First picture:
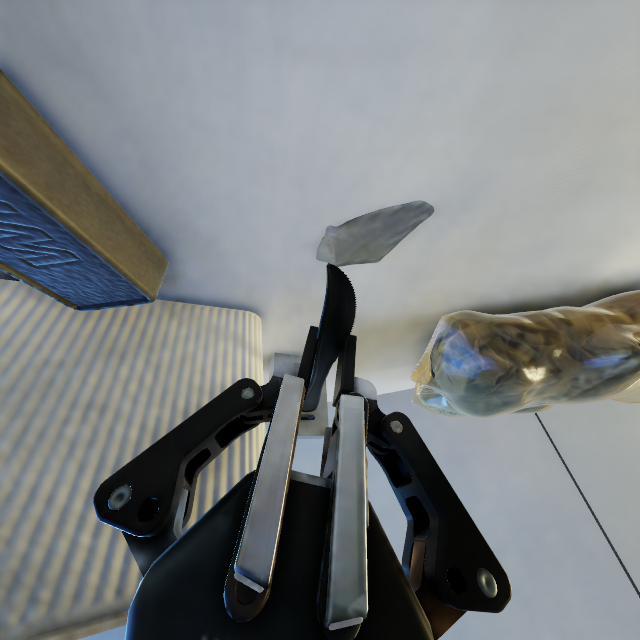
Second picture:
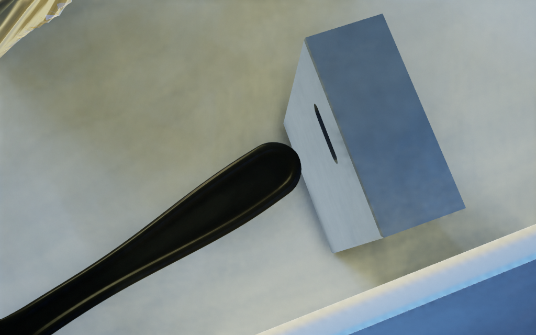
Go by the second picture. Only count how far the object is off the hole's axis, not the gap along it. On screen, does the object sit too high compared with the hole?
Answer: No
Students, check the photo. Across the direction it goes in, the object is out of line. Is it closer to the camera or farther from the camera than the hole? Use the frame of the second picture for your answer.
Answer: Farther
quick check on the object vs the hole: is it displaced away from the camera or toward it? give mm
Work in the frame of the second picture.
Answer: away from the camera, 3 mm
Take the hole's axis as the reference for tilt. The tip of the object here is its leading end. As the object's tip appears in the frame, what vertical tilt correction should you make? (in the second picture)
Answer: Tip tilted down
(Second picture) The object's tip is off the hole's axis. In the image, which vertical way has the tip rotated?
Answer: Up
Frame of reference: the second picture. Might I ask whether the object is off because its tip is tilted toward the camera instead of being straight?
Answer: Yes
